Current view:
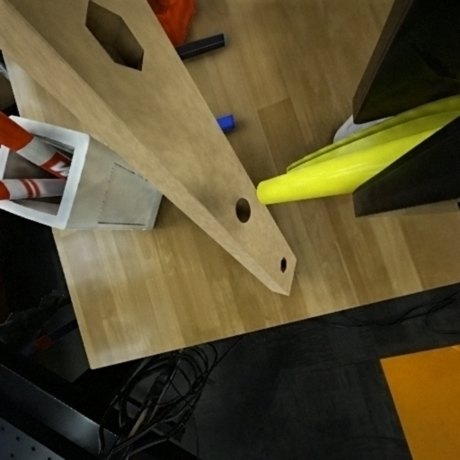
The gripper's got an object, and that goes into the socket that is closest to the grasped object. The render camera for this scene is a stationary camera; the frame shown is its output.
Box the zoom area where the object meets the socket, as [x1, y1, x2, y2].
[160, 110, 380, 330]
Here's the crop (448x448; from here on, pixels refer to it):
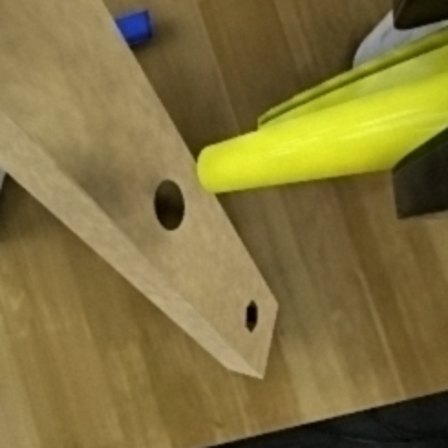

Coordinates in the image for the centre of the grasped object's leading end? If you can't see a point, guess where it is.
(211, 170)

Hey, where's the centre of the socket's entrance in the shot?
(170, 205)

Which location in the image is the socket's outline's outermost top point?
(166, 179)

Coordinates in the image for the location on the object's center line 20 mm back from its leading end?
(301, 148)

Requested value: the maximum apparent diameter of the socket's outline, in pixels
51

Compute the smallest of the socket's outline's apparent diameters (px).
30

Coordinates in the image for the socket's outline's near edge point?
(154, 208)

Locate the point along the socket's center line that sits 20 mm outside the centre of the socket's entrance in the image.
(240, 196)

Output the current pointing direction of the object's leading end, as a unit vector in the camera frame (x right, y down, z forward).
[-0.63, -0.01, 0.78]

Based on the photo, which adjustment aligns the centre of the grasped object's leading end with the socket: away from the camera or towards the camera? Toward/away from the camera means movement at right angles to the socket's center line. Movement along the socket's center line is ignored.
away

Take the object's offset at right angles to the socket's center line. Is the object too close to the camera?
Yes.

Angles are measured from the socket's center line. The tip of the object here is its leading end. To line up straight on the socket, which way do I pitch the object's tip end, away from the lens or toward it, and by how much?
Toward the lens, 9°
